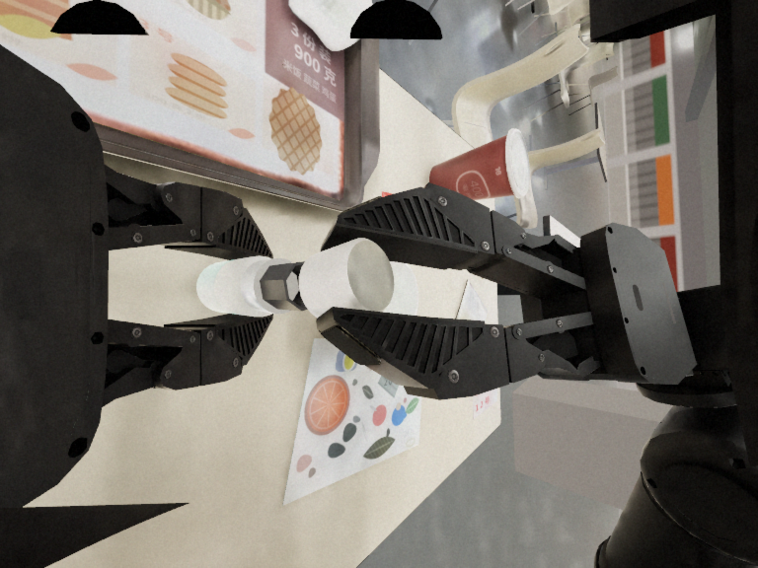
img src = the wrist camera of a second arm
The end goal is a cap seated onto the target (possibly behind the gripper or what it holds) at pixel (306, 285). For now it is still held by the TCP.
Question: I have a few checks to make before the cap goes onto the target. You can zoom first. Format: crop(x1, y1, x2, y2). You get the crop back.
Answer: crop(250, 220, 390, 360)
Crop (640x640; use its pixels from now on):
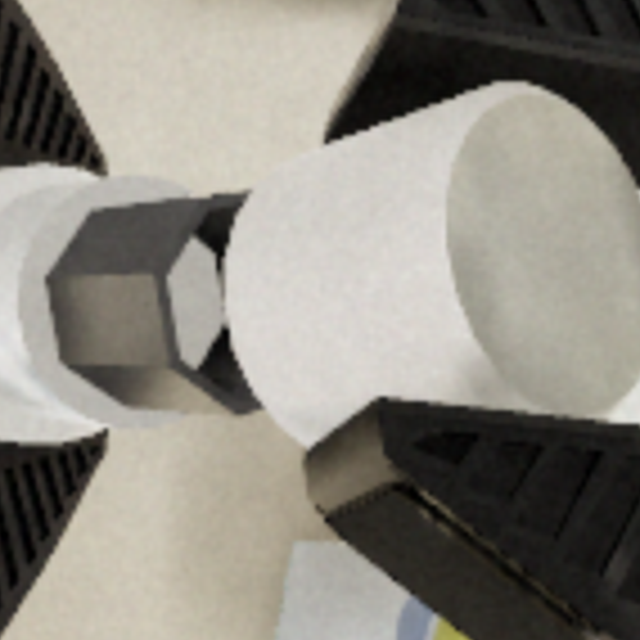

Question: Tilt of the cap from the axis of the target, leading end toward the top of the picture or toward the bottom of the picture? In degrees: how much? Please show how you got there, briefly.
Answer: Leading end at (357, 305)
20 mm back along its center line: (512, 266)
If it were straight, that would be at (505, 303)
The difference has a component of 36.5 px toward the top of the picture
At about 11.68 px/mm, that's 36.5 / 11.68 = 3.1 mm
Its back end leans asin(3.1 / 20) = 9° that way, so its leading end points toward the bottom of the picture
=> 9° down

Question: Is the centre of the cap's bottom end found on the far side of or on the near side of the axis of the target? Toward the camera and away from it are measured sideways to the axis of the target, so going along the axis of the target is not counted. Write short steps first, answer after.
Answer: Leading end at (357, 305), target at (259, 299)
Gap along the axis ≈ 20.2 mm
Pushed straight on, it lands at (236, 306)
Its miss has a component of 22.9 px to the near side
Scale that way ≈ 8.07 px/mm
Offset = 22.9 / 8.07 = 2.8 mm
=> near side

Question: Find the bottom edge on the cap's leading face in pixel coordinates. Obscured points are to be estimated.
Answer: (377, 464)

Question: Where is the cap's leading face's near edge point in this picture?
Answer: (224, 306)
